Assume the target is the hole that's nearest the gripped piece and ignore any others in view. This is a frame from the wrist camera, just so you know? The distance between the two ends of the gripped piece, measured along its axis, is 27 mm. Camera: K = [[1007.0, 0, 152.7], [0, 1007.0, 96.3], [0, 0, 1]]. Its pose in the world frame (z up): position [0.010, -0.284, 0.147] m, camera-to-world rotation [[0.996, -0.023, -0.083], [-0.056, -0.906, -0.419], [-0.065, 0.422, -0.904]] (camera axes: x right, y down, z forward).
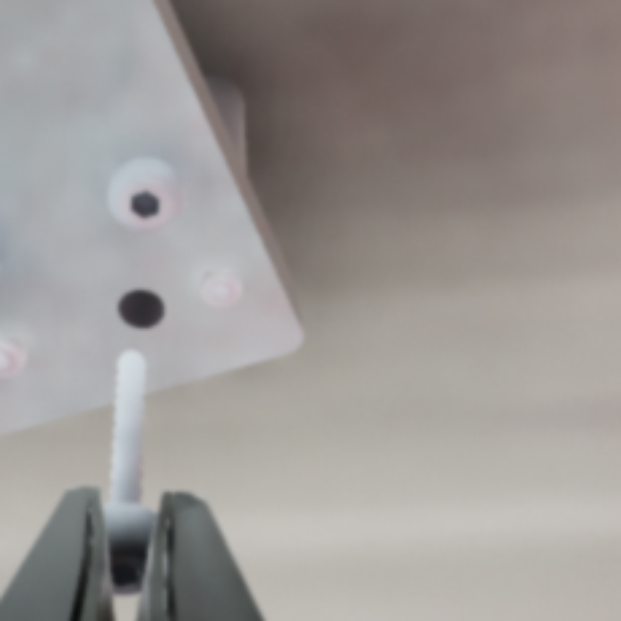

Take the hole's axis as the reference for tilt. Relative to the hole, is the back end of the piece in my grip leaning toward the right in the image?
Yes
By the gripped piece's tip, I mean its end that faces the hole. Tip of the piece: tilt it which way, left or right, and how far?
3.4° to the right
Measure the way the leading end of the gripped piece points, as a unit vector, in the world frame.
[-0.05, 0.09, -0.99]
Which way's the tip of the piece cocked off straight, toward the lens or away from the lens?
Toward
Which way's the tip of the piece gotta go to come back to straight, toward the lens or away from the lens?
Away
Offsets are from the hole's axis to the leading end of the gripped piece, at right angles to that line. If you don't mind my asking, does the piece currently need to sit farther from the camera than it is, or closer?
farther
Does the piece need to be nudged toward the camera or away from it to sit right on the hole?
Away from it
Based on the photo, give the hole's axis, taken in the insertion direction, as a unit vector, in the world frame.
[0.00, 0.00, -1.00]
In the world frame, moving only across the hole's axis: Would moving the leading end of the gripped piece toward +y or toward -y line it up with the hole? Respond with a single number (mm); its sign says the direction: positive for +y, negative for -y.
-4.3
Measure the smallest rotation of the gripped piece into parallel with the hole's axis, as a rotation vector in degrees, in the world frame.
[-5, -3, 0]
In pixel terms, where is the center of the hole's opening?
(141, 309)
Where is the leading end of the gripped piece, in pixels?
(132, 359)
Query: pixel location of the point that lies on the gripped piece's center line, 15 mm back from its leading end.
(127, 465)
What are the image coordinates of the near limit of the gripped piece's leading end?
(133, 348)
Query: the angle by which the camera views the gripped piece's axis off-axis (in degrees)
44.7
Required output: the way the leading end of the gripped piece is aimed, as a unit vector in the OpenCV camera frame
[0.01, -0.50, 0.87]
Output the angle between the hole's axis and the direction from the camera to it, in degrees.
37.2
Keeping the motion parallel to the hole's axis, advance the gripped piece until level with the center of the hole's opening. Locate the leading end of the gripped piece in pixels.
(141, 282)
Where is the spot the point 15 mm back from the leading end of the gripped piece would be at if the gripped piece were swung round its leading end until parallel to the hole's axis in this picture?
(119, 455)
